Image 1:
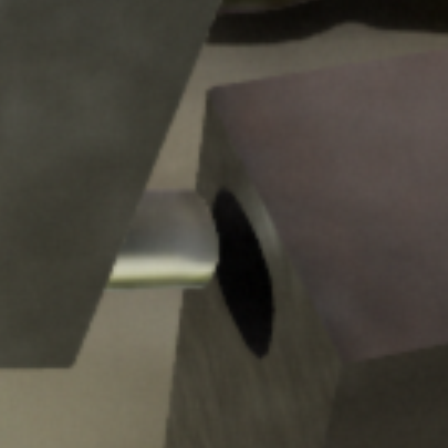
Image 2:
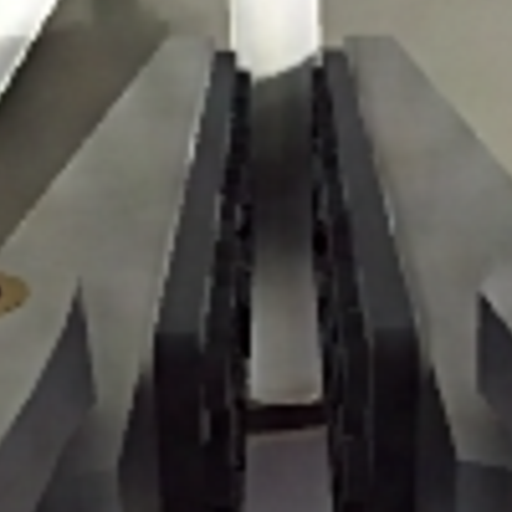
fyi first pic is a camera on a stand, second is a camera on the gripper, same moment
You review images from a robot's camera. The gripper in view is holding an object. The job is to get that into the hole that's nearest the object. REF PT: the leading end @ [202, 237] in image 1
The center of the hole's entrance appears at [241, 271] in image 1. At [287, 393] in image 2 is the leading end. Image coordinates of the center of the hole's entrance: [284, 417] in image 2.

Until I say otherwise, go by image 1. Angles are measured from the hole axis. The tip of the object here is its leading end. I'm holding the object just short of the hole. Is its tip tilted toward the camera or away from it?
Away from the camera.

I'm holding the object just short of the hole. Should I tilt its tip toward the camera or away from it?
Toward the camera.

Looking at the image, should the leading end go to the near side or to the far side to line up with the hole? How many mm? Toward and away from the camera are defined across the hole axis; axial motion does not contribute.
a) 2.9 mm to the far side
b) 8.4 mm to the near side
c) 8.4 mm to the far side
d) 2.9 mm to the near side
a

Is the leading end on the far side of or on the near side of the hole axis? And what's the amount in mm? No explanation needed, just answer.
near side, 2.9 mm

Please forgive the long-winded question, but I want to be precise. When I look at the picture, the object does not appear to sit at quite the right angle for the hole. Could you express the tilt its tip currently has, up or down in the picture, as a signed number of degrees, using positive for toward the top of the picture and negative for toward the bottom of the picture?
-8°

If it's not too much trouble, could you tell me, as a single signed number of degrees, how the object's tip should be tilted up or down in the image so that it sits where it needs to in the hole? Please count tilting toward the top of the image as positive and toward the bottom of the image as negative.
+8°

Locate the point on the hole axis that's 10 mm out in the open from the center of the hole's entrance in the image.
[117, 295]

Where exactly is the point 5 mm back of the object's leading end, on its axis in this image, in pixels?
[139, 239]

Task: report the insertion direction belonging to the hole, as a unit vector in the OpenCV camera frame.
[0.97, -0.15, 0.21]

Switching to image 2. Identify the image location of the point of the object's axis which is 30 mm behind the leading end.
[276, 78]

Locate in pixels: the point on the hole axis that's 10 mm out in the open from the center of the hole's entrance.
[275, 318]

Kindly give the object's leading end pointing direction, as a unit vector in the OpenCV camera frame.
[0.04, 0.94, 0.34]

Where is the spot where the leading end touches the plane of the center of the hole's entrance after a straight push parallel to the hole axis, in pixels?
[290, 427]

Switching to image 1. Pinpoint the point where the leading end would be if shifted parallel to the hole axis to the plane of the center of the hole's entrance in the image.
[244, 229]
